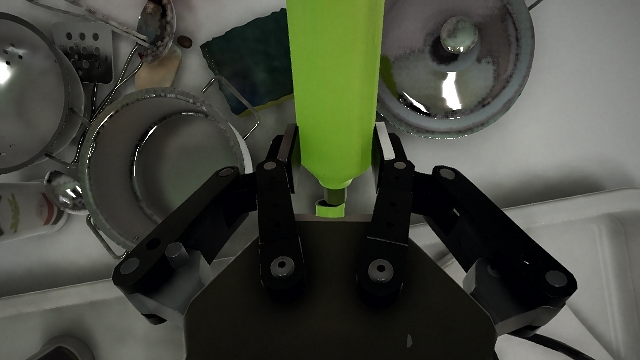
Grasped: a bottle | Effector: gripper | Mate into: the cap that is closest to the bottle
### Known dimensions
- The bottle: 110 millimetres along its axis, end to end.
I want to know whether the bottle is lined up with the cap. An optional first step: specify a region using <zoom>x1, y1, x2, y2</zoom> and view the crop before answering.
<zoom>280, 120, 380, 220</zoom>
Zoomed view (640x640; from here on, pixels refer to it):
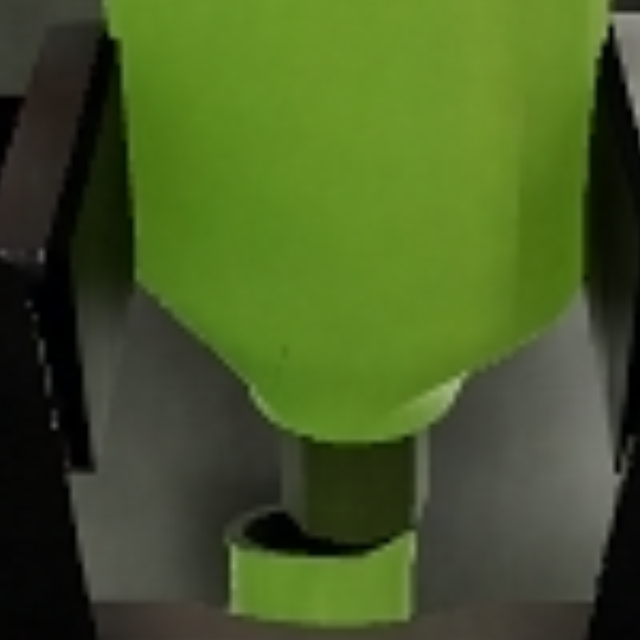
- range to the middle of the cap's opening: 18.9 cm
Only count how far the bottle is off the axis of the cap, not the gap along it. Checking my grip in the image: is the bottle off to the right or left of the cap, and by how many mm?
Right, 3.5 mm
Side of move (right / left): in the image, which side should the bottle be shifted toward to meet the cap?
Left
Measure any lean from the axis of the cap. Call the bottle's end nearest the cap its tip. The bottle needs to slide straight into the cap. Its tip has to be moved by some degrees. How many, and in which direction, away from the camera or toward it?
21 degrees, toward the camera.
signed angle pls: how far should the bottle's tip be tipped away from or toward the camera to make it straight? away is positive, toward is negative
-21°
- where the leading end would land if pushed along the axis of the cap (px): (355,540)
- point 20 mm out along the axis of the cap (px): (318,340)
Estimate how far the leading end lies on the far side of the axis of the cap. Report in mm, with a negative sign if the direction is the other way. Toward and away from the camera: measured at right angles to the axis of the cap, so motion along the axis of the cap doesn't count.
-3.3
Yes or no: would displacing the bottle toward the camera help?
No
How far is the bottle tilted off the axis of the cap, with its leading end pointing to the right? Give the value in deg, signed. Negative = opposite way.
0
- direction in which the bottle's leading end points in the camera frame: [0.04, 0.82, 0.57]
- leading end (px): (355,499)
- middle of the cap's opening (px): (321,530)
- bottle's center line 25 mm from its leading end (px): (353,287)
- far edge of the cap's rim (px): (321,505)
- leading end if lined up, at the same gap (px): (320,490)
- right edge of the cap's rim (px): (400,529)
